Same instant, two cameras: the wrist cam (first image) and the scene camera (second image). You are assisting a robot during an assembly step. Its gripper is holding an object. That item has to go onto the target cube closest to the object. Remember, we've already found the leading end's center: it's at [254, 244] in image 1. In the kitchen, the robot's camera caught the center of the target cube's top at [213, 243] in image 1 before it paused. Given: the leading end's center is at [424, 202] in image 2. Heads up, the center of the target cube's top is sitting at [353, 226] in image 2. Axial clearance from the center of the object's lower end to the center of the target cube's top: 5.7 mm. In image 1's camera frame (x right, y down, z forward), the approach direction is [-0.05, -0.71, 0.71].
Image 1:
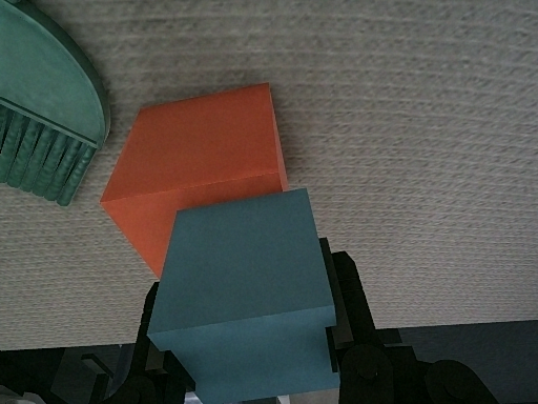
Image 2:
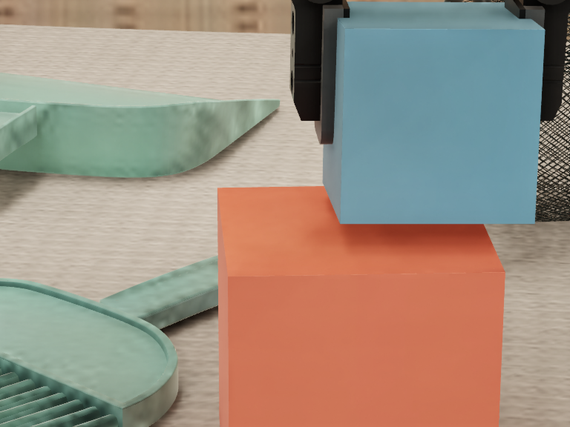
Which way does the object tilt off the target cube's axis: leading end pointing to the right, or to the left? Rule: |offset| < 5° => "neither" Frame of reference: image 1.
neither
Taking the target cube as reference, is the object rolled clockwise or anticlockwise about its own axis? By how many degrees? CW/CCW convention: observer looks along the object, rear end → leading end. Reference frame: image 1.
anticlockwise, 0.3°
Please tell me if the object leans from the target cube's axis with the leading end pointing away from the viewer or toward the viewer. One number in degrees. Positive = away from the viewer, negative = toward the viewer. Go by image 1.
6.1
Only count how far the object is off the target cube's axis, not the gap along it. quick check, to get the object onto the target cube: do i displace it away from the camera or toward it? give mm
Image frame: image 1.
away from the camera, 7.0 mm
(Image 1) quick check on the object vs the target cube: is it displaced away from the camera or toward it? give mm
toward the camera, 7.0 mm
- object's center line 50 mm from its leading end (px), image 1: [257, 363]
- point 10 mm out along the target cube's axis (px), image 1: [212, 262]
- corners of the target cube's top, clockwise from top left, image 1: [97, 202], [279, 170], [300, 274], [168, 293]
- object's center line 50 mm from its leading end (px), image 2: [430, 14]
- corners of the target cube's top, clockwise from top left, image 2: [215, 187], [466, 183], [506, 270], [227, 274]
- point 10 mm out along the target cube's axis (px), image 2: [354, 190]
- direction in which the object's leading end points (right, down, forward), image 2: [-0.02, 0.97, 0.22]
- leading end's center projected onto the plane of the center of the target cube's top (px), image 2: [424, 223]
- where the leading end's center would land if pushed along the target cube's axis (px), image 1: [254, 234]
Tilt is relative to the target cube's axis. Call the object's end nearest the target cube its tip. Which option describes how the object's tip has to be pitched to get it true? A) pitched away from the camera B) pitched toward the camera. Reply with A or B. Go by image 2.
A
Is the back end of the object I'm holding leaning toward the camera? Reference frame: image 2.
No.
